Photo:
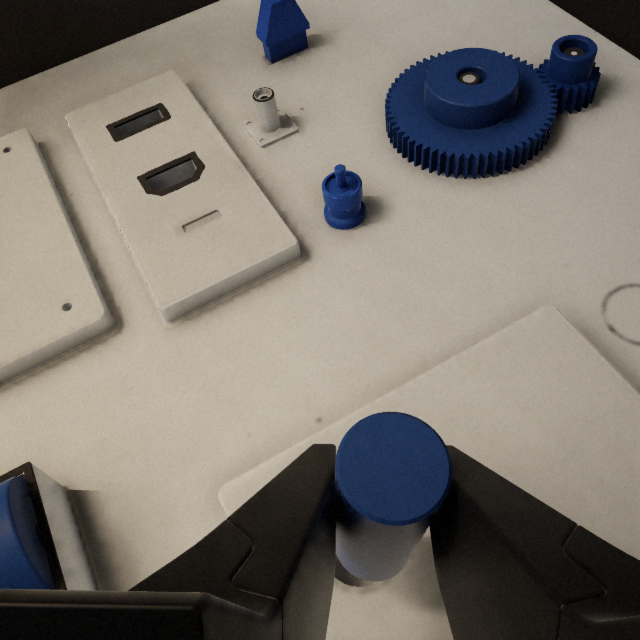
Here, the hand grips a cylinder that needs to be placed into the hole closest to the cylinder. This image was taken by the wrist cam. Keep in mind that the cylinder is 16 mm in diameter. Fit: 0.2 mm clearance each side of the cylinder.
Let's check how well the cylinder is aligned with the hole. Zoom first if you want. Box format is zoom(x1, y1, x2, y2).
zoom(230, 340, 530, 640)
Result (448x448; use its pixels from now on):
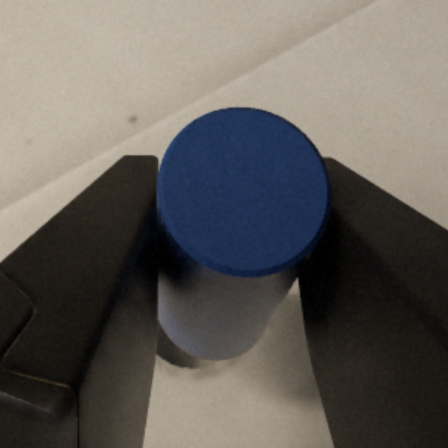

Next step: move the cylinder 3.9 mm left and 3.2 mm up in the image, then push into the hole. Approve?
Not yet. Tilt the cylinder's tail end 6° left and 3° up in the image, pivoting on its leading end. Then make that move, and slide it straight in.
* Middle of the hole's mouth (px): [192, 310]
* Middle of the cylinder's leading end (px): [213, 298]
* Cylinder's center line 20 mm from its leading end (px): [223, 262]
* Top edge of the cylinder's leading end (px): [210, 239]
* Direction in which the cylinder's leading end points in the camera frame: [0.01, 0.51, 0.86]

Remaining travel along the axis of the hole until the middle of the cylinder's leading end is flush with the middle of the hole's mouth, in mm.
Hard to tell when looking along the axis: roughly 7 to 24 mm. A look from the side would settle it.
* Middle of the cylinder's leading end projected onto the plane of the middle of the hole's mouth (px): [218, 331]
